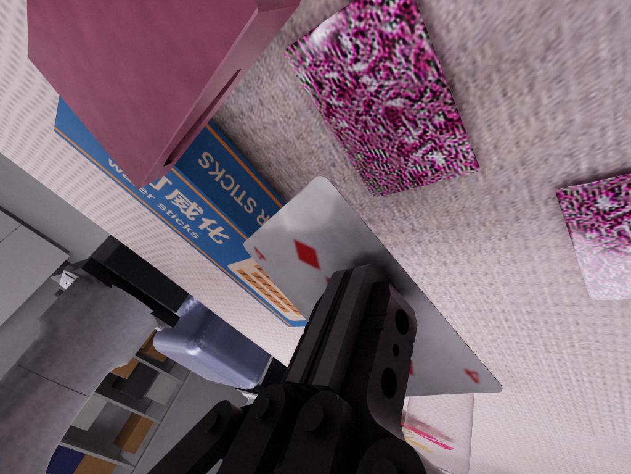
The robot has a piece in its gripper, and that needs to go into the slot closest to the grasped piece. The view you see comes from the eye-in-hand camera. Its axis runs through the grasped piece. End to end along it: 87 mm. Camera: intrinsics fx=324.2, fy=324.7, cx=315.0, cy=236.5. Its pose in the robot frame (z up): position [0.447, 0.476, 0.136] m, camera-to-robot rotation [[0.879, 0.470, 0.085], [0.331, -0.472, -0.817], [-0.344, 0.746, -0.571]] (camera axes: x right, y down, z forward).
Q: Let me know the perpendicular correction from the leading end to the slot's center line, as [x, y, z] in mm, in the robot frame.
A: [-2.8, -7.0, -0.5]

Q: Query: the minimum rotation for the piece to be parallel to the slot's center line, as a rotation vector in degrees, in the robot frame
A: [2, 0, -8]

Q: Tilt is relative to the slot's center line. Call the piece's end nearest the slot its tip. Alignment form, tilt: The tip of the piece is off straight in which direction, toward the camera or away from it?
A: The tip is off straight by 7° away from the camera.

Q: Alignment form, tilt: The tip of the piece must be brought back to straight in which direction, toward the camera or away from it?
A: The tip must be brought back 7° toward the camera.

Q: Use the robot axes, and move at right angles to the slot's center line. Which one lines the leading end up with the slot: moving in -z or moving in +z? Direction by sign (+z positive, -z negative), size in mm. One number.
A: -0.5

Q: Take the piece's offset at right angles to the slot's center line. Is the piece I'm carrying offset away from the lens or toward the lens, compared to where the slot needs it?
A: It's offset toward the lens.

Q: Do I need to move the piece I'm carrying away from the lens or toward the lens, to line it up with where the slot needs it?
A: I need to move it away from the lens.

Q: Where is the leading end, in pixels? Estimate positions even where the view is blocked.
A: (273, 215)

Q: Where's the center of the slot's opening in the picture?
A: (193, 128)

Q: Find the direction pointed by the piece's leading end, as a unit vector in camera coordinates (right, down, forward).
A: [-0.65, -0.75, -0.11]

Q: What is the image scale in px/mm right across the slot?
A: 3.1

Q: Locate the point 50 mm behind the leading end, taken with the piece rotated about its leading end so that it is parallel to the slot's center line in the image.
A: (352, 323)
